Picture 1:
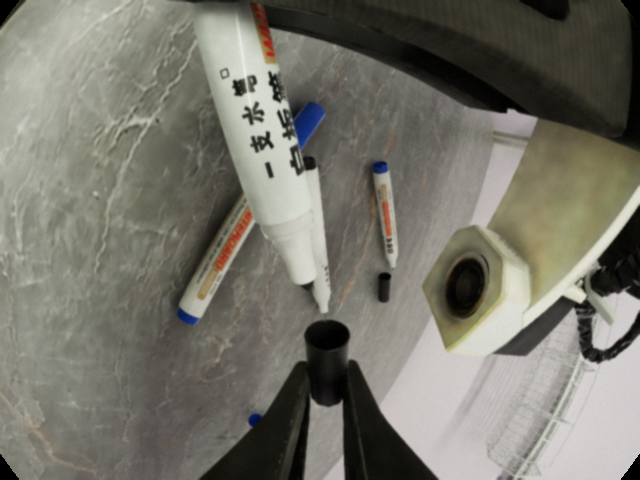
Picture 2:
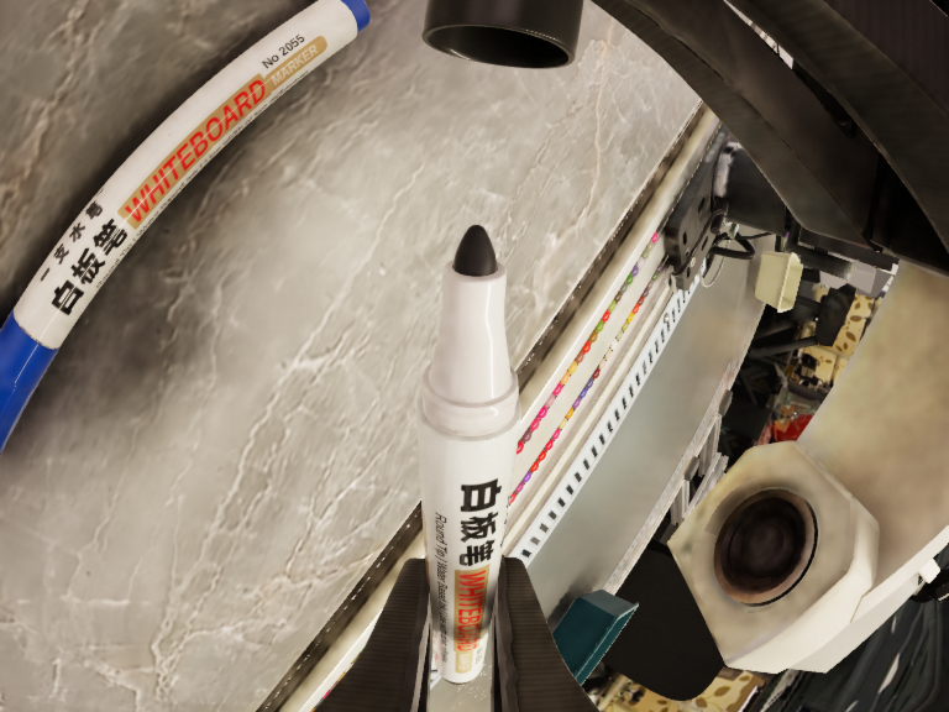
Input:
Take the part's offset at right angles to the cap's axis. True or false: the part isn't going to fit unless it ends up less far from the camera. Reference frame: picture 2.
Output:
True

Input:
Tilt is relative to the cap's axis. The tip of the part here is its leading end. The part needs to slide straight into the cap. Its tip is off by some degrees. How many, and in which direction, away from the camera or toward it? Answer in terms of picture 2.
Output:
11 degrees, toward the camera.

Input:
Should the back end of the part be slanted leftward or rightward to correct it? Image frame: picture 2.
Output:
It should be slanted leftward.

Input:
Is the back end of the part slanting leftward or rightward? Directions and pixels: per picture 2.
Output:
It slants rightward.

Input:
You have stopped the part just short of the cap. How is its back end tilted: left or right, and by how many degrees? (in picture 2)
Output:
Right, 6°

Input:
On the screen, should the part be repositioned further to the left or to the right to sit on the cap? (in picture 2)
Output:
It should be repositioned further to the left.
